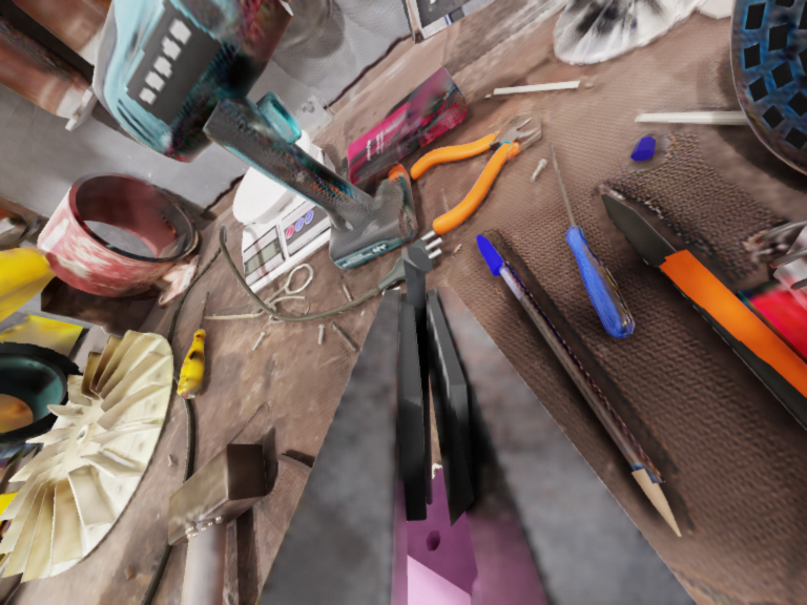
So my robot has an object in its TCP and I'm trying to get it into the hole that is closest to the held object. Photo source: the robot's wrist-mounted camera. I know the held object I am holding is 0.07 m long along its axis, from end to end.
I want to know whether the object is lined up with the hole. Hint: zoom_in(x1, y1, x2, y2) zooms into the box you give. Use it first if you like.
zoom_in(360, 380, 550, 570)
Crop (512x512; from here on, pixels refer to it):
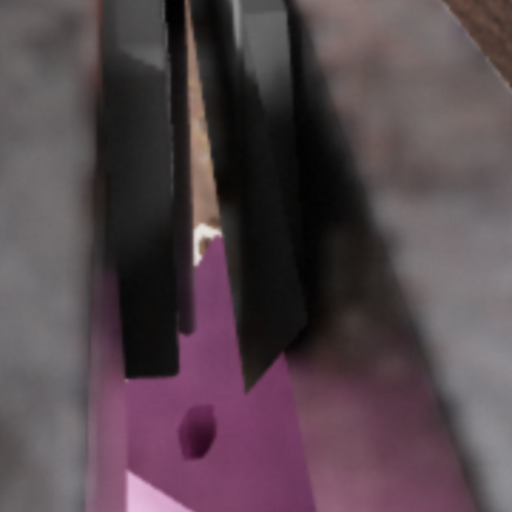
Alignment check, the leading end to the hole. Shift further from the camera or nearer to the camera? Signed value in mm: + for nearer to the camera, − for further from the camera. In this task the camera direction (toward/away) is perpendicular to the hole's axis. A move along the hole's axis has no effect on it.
1.6
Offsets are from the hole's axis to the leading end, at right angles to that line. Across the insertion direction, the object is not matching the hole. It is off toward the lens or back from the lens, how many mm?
Back from the lens, 1.6 mm.
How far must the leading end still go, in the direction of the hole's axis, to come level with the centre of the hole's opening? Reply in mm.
10.5 mm
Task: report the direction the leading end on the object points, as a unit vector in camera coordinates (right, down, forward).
[0.08, 0.97, 0.23]
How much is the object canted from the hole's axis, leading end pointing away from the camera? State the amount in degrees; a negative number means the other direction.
2
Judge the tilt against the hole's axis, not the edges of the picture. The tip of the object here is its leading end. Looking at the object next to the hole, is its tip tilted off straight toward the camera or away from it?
Its tip is tilted off away from the camera.
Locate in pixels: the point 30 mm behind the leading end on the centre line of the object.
(171, 73)
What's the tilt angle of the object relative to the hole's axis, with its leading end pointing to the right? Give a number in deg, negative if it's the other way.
1
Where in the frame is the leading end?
(191, 331)
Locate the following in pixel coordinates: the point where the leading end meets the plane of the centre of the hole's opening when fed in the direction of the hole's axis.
(195, 414)
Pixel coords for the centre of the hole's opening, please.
(197, 430)
